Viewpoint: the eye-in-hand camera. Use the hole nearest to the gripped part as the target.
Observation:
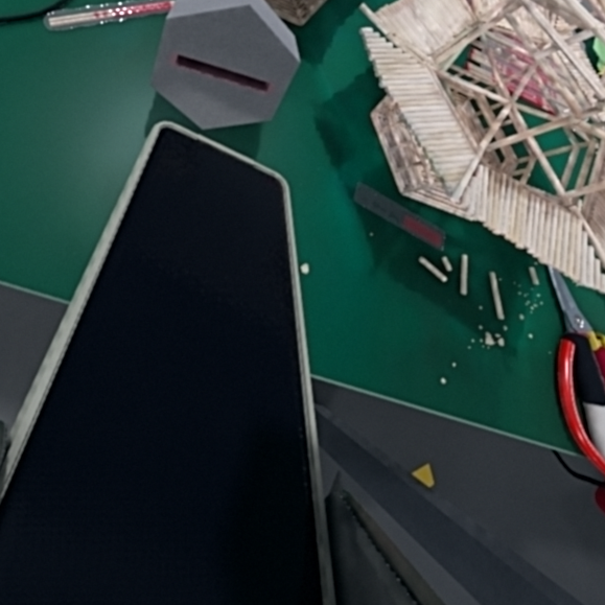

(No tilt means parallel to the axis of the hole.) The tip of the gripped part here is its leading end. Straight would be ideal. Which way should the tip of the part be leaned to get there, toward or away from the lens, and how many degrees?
Toward the lens, 6°
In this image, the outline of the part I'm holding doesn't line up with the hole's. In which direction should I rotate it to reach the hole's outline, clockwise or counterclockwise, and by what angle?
Counterclockwise, 11°.
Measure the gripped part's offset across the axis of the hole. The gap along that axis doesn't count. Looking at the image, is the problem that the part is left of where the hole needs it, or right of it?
It's right of it.
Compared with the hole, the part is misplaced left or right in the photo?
Right
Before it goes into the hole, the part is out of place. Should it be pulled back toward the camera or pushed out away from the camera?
Pushed out
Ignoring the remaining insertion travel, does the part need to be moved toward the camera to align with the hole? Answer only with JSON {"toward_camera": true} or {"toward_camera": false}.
{"toward_camera": false}
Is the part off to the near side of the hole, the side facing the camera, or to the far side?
near
